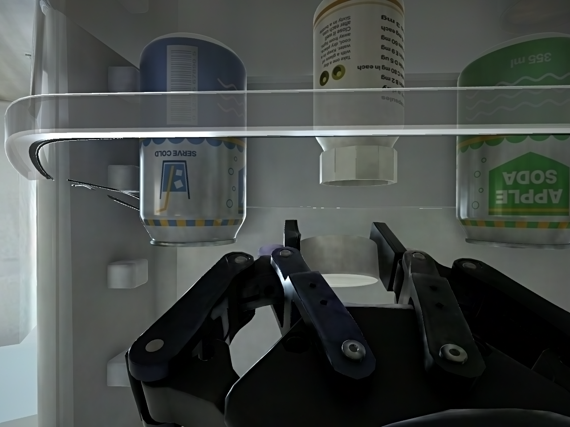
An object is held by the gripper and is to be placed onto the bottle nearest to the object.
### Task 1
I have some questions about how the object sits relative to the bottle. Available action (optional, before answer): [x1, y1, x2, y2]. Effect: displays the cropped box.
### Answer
[270, 130, 460, 320]
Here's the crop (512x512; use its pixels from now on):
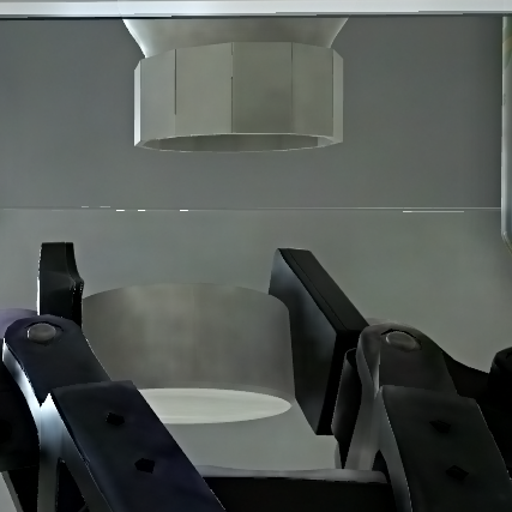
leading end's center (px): (174,315)
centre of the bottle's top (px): (235,144)
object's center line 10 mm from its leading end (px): (176,364)
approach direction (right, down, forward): [0.01, -1.00, -0.01]
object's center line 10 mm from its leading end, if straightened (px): (174,364)
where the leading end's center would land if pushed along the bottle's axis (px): (176,148)
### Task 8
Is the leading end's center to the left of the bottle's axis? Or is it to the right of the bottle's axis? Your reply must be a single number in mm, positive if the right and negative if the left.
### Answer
-11
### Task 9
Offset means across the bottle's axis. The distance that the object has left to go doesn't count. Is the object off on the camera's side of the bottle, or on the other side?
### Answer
the other side
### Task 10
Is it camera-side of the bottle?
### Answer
No.
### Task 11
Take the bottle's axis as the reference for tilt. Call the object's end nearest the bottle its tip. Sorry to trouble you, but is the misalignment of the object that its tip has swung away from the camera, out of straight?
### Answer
Yes
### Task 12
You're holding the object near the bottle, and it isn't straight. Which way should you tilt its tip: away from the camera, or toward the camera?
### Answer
toward
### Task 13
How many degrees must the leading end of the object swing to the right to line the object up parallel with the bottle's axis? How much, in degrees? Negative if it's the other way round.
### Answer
3
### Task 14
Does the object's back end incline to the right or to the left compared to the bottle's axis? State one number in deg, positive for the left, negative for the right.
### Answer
-3
